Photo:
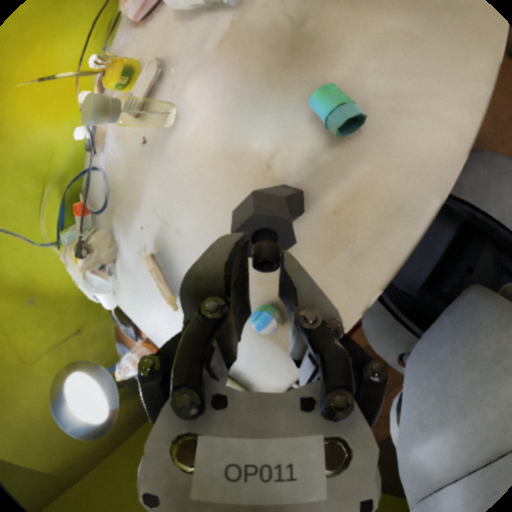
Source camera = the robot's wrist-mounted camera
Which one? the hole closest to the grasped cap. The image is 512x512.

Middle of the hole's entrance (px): (264, 238)
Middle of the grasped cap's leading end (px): (266, 249)
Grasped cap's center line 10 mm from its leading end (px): (265, 263)
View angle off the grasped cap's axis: 51 deg
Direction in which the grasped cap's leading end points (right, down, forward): [0.05, -0.80, 0.60]
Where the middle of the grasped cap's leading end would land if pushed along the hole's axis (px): (264, 232)
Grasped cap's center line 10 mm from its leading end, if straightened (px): (267, 262)
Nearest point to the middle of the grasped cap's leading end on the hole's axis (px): (266, 255)

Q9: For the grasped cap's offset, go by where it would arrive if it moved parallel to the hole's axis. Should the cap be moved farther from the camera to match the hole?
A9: Yes

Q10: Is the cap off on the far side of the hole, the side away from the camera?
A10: No

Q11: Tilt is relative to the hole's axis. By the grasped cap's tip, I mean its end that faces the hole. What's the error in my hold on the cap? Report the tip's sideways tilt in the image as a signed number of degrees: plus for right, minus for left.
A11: 5°

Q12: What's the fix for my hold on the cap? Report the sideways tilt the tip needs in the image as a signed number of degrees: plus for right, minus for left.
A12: -5°

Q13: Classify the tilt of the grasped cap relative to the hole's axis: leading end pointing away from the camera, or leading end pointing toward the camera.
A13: Toward

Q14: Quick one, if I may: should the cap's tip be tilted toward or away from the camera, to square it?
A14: Away
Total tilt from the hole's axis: 9 deg
